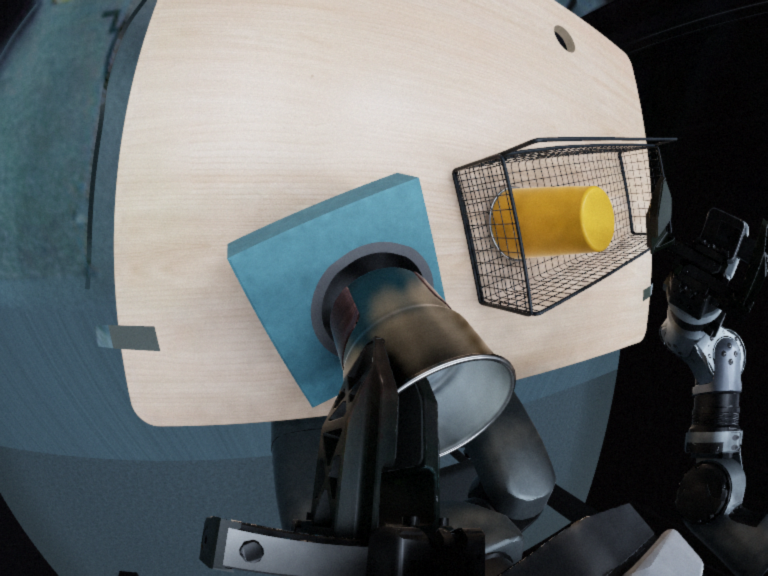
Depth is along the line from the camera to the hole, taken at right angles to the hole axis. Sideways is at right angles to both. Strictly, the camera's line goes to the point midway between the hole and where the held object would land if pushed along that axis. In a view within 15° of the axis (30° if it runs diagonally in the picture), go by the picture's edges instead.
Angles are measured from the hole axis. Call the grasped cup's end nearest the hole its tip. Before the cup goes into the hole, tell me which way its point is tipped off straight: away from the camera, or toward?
Toward
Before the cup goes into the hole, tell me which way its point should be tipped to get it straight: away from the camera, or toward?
Away
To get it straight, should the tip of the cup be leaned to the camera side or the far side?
Lean it 4° to the far side.
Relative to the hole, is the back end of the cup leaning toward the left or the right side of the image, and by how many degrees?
Toward the left side, 9 degrees
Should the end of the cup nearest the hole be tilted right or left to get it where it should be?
left
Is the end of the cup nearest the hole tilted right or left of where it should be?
right
